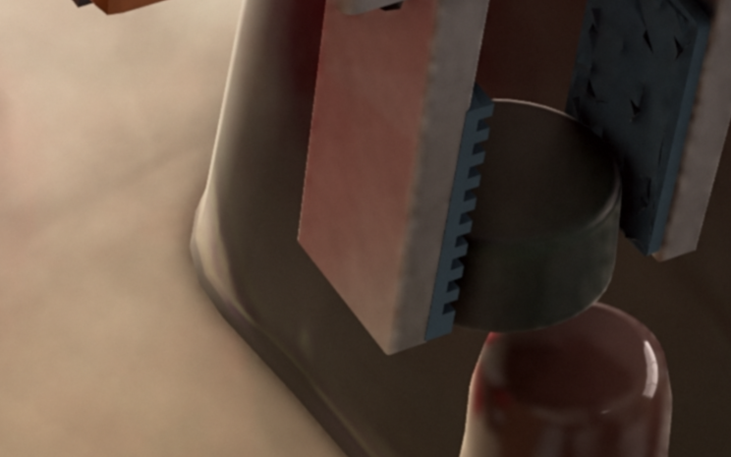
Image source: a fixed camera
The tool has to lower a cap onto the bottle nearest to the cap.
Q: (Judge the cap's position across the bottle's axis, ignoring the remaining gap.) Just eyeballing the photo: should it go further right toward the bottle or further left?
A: It should go further right.
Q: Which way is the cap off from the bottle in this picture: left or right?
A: left
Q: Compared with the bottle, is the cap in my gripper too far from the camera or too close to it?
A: It's too far from the camera.
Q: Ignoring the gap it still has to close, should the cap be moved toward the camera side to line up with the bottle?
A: Yes
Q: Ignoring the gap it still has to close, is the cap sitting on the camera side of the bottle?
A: No
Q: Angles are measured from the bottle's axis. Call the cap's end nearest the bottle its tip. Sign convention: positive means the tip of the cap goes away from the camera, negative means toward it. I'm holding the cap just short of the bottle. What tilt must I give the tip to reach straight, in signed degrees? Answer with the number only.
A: 5.0
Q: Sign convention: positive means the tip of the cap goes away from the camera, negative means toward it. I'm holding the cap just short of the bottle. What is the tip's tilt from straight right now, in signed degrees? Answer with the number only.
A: -5.0
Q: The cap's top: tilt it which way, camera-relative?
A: Toward the camera.
